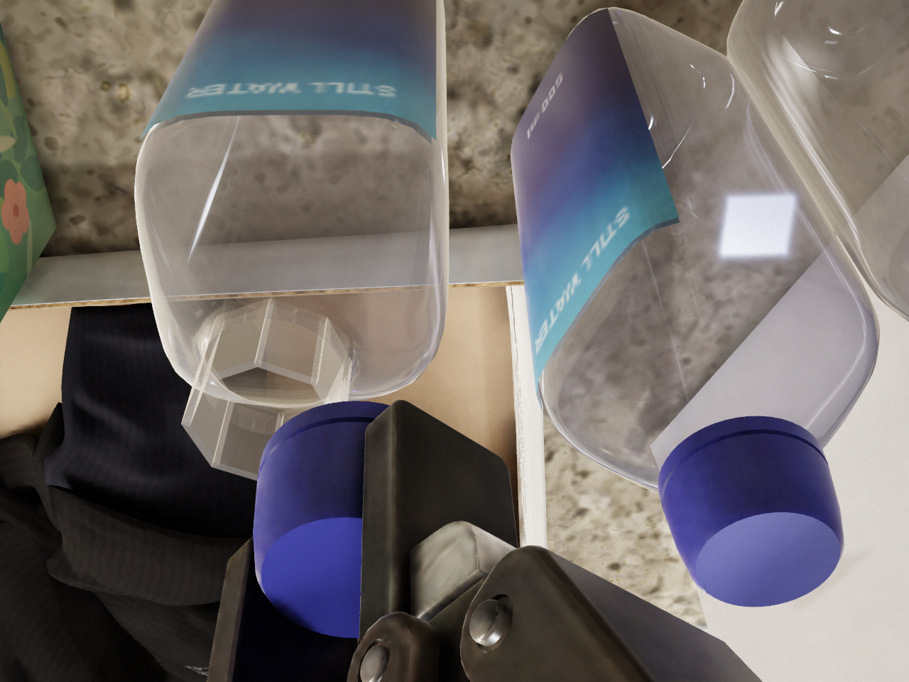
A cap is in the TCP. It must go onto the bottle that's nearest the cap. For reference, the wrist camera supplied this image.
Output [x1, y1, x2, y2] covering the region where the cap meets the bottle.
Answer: [20, 152, 550, 682]
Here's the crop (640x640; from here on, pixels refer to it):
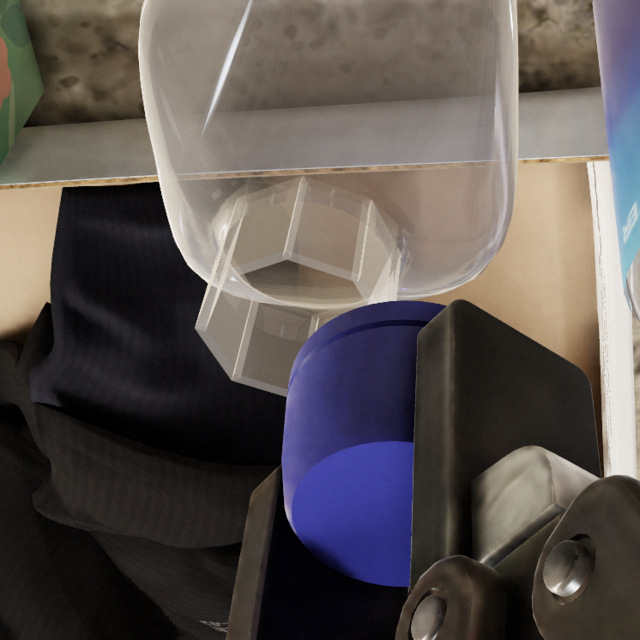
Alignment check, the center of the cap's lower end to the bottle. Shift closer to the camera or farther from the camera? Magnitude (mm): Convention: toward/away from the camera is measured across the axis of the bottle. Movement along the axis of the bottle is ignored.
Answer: closer, 0.5 mm
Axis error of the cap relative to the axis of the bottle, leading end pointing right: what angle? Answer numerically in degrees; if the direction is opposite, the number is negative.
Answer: 1
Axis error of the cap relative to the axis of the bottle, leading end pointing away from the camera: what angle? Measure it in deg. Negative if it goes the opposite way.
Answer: 0
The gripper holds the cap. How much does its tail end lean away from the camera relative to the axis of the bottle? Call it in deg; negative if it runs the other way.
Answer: 0
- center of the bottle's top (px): [294, 329]
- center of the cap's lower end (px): [412, 389]
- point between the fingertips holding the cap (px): [414, 431]
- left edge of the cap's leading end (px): [290, 373]
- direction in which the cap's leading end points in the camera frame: [0.00, -0.59, 0.81]
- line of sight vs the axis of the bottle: 41°
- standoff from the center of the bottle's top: 8.3 mm
